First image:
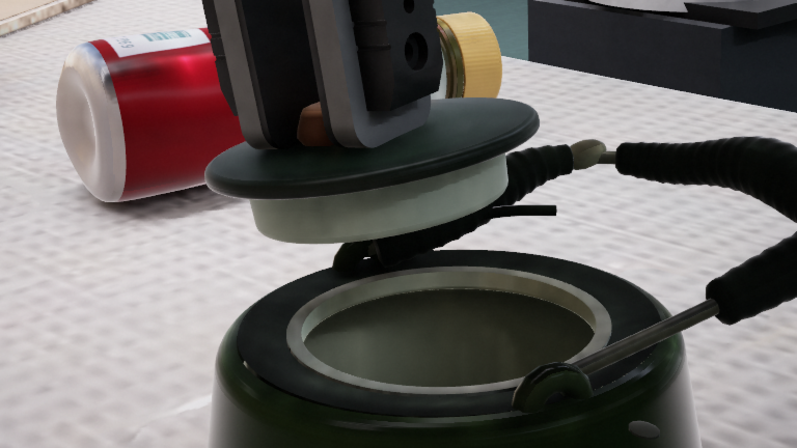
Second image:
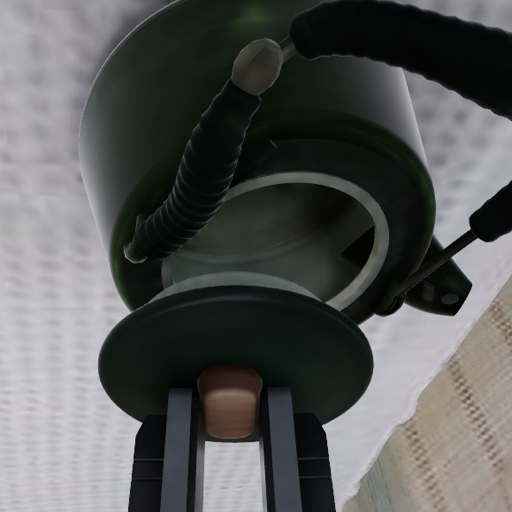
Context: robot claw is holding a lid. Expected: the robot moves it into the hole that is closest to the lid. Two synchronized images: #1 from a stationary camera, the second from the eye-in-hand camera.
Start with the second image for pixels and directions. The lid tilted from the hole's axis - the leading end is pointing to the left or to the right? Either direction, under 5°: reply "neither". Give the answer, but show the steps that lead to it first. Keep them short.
Leading end at (234, 335)
20 mm back along its center line: (235, 409)
If it were straight, that would be at (248, 407)
The difference has a component of 13.6 px to the left
At about 4.56 px/mm, that's 13.6 / 4.56 = 3.0 mm
Its rear end leans asin(3.0 / 20) = 9° that way, so its leading end points to the right
=> Right
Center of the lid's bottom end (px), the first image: (382, 206)
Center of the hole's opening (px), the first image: (448, 322)
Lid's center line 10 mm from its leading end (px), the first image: (373, 154)
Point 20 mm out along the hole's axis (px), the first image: (444, 219)
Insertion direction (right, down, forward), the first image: [0.04, 0.94, 0.33]
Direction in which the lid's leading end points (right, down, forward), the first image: [0.17, 0.95, 0.25]
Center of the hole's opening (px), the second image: (276, 267)
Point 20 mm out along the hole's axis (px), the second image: (292, 327)
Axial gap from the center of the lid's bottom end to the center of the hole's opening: 20.1 mm
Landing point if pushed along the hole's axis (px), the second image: (222, 274)
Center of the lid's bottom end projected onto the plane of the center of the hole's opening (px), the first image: (387, 307)
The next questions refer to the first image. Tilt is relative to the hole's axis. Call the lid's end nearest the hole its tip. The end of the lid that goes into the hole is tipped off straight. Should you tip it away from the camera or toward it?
away
